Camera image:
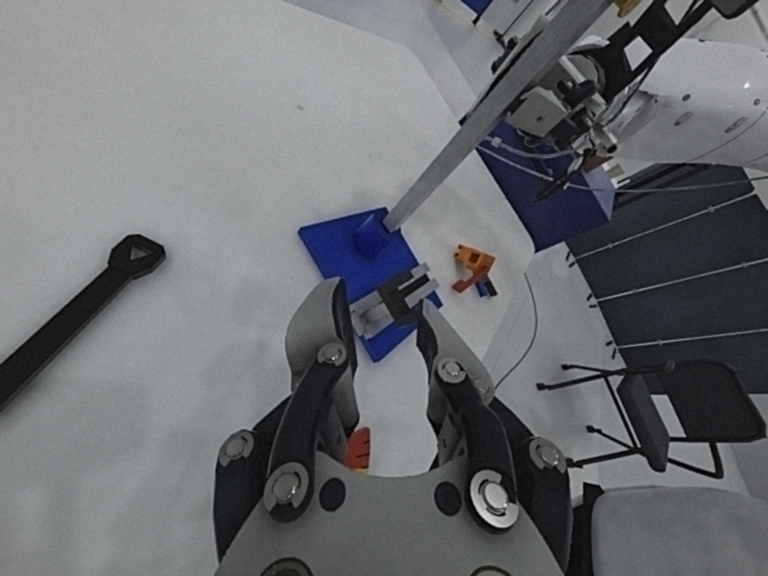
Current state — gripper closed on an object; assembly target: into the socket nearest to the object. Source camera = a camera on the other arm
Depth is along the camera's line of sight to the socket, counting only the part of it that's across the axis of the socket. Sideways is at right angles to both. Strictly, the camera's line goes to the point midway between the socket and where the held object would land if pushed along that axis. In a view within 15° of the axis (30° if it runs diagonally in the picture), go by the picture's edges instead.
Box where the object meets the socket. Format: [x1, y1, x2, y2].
[350, 170, 450, 270]
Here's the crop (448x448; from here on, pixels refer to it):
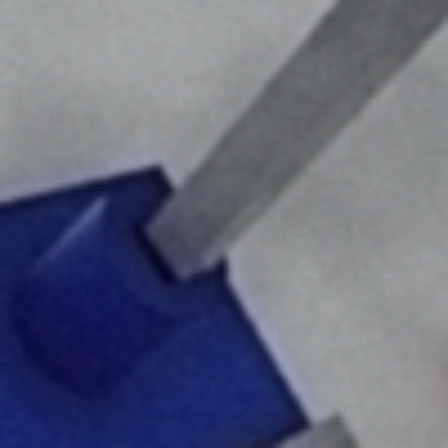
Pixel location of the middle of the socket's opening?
[168, 247]
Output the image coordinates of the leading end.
[178, 248]
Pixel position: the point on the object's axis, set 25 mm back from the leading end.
[245, 174]
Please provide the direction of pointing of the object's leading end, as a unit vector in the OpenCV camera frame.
[-0.54, 0.44, 0.72]
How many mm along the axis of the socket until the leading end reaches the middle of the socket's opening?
2.3 mm
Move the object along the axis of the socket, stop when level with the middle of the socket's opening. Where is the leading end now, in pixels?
[172, 253]
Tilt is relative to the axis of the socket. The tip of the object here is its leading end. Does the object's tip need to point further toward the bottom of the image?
No
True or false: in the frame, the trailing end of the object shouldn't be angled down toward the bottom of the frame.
False
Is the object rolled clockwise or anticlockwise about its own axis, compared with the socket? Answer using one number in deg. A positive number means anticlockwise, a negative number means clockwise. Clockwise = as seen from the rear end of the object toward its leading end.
2
